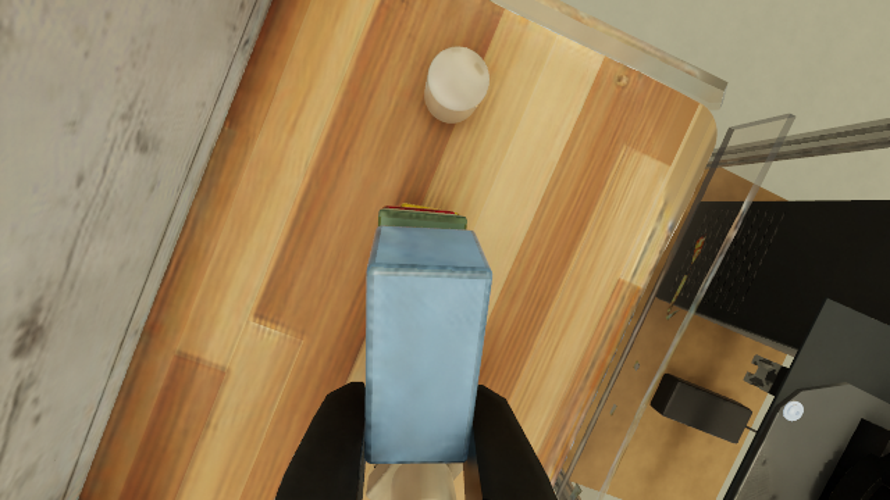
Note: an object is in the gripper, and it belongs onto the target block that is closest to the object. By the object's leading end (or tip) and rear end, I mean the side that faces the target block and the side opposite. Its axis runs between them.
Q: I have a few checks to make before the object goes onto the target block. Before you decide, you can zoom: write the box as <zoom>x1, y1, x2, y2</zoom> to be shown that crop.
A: <zoom>190, 120, 560, 490</zoom>
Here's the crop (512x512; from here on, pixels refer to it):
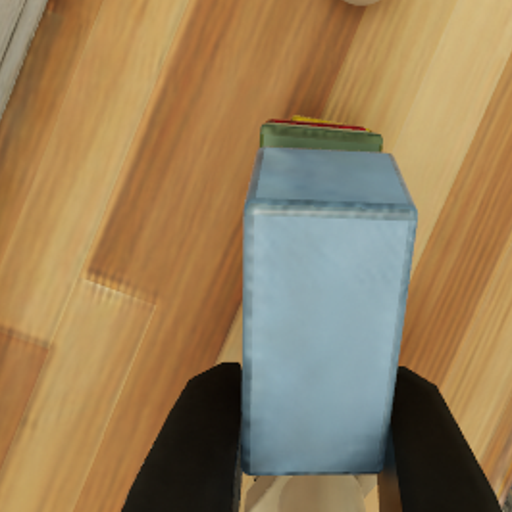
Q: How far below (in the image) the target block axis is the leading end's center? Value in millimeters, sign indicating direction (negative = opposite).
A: 2
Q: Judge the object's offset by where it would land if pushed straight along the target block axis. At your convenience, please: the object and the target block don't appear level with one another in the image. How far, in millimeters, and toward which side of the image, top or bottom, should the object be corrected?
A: Toward the top, 2 mm
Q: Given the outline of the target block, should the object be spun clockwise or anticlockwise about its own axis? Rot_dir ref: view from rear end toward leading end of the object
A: Clockwise
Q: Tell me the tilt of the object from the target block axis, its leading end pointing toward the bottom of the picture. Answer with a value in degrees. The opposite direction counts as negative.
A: -16
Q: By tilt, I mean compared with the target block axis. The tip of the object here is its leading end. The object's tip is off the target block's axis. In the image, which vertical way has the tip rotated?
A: Up
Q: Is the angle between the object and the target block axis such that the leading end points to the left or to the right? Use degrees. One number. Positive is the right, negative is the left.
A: 1
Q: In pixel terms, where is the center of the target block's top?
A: [313, 253]
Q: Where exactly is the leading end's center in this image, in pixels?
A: [318, 272]
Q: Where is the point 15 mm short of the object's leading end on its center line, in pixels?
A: [319, 312]
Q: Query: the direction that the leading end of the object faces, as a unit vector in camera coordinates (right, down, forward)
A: [-0.08, -0.39, 0.92]
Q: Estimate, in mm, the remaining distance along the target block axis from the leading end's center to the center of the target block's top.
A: Hard to tell when looking along the axis: probably 8 to 23 mm. A look from the side would help.
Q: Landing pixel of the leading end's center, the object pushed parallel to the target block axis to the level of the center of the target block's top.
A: [316, 260]
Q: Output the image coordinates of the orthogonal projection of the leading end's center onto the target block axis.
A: [314, 264]
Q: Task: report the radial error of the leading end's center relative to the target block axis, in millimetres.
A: 2
